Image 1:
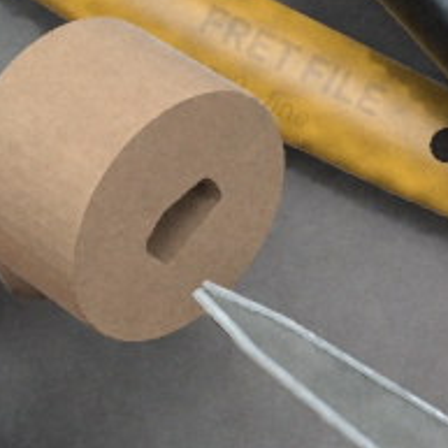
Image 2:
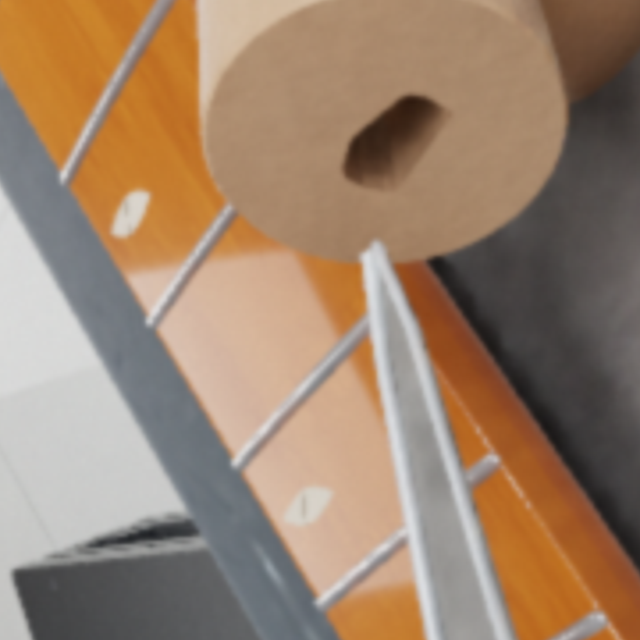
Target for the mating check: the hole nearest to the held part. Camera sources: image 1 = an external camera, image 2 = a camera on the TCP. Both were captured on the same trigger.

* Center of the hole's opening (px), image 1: [181, 219]
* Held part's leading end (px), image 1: [199, 289]
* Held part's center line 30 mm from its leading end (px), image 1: [387, 422]
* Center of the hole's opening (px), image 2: [390, 142]
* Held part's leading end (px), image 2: [372, 249]
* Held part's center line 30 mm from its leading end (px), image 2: [439, 535]
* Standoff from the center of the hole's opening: 8.7 mm
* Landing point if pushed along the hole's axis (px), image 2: [363, 184]
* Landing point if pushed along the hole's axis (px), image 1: [152, 256]

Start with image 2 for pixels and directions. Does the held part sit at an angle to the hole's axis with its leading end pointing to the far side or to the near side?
Near side

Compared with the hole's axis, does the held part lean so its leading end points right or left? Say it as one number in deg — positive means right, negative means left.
-4

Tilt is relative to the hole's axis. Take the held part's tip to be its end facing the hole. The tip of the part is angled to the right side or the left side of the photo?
It is angled to the left side.

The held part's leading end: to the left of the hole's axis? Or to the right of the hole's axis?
Left

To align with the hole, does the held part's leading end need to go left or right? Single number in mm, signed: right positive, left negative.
3.1

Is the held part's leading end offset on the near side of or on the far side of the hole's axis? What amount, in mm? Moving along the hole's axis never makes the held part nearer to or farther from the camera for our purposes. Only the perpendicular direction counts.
Far side, 4.8 mm

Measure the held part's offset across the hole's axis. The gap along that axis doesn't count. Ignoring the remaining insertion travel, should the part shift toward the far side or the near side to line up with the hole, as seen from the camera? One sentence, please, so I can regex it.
It should shift toward the near side.
